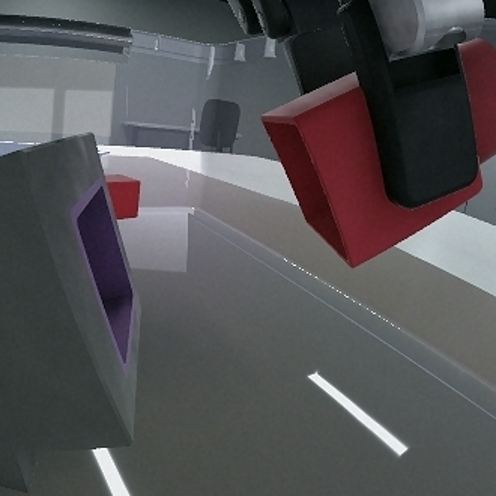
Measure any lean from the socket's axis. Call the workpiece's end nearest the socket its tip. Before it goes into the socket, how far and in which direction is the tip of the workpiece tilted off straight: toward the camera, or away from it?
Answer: 9.7° away from the camera
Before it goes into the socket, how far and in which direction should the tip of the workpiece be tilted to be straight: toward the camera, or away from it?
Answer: 9.7° toward the camera
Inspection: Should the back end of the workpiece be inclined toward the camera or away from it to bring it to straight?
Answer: The back end should be inclined 9.7° away from the camera.
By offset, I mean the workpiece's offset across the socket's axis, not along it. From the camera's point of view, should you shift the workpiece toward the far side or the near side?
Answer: The far side
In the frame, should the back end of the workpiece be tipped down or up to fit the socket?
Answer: down
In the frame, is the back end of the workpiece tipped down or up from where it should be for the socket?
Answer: up
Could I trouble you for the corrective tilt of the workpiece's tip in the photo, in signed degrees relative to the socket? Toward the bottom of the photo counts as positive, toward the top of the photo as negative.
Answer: -13.1°
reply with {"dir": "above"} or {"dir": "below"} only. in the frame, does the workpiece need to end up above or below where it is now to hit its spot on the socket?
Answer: {"dir": "below"}
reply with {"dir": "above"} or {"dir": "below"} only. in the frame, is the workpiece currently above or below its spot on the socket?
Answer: {"dir": "above"}
